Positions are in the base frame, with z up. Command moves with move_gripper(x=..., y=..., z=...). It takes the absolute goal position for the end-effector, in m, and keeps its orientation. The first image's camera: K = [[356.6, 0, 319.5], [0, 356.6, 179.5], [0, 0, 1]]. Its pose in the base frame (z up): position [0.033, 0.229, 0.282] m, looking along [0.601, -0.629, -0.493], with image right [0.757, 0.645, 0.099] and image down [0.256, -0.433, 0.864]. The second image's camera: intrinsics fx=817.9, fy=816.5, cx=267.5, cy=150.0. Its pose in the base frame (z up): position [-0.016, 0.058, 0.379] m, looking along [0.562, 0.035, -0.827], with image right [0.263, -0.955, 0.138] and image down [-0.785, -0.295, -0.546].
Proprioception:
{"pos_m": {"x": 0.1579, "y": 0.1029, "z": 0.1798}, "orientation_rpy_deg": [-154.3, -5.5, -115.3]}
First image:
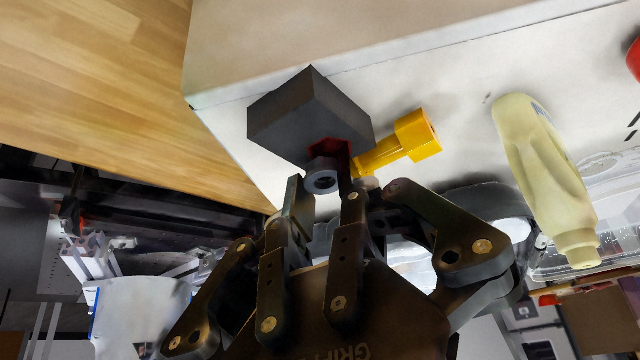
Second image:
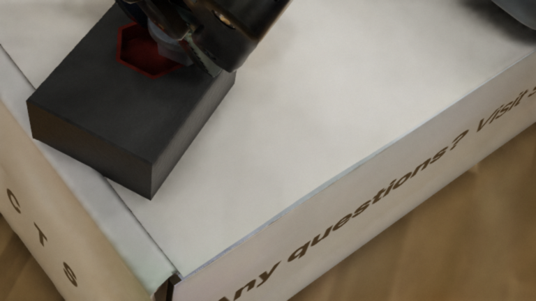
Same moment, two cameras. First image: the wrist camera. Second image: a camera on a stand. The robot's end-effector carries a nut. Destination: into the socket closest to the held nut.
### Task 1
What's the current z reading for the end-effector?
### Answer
0.1798 m
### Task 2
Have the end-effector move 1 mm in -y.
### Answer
move_gripper(x=0.1579, y=0.1019, z=0.1798)
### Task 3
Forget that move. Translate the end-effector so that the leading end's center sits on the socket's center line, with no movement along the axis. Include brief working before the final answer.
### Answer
Now at {"x": 0.1579, "y": 0.1029, "z": 0.1798}
Move by {"x": -0.0022, "y": 0.0104, "z": 0.0000}
x: 0.1579 - 0.0022 = 0.1557
y: 0.1029 + 0.0104 = 0.1133
z: 0.1798 + 0.0000 = 0.1798
=> move_gripper(x=0.1557, y=0.1133, z=0.1798)
